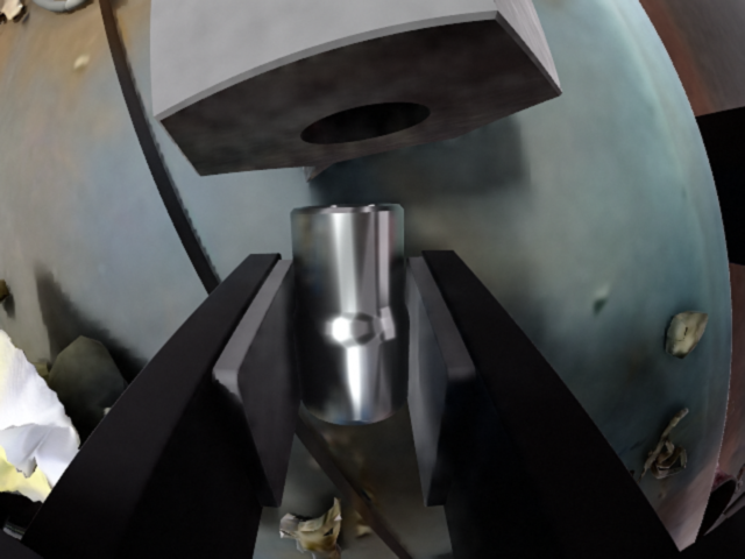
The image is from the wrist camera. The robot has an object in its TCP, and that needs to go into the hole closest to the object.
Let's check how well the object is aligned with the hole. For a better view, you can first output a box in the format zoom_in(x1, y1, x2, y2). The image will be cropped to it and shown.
zoom_in(90, 50, 510, 470)
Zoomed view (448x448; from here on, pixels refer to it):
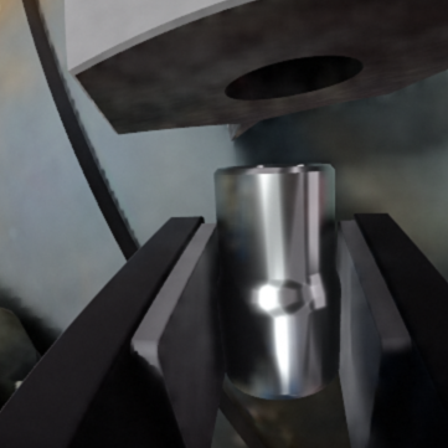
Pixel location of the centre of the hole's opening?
(294, 80)
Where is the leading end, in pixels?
(273, 165)
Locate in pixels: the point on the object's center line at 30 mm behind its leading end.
(280, 332)
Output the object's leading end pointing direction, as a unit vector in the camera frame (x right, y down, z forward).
[-0.02, -0.97, -0.24]
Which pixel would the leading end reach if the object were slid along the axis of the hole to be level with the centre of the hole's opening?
(257, 84)
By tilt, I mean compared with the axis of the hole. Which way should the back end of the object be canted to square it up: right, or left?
It should be canted right.
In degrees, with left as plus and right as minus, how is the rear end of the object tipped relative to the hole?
+10°
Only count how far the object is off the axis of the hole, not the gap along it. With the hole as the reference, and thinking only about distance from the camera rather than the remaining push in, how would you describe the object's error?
Closer to the camera than the target
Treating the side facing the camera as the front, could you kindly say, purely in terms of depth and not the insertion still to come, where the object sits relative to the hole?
In front of it
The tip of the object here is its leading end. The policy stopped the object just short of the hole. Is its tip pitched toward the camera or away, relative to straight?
Its tip is pitched toward the camera.
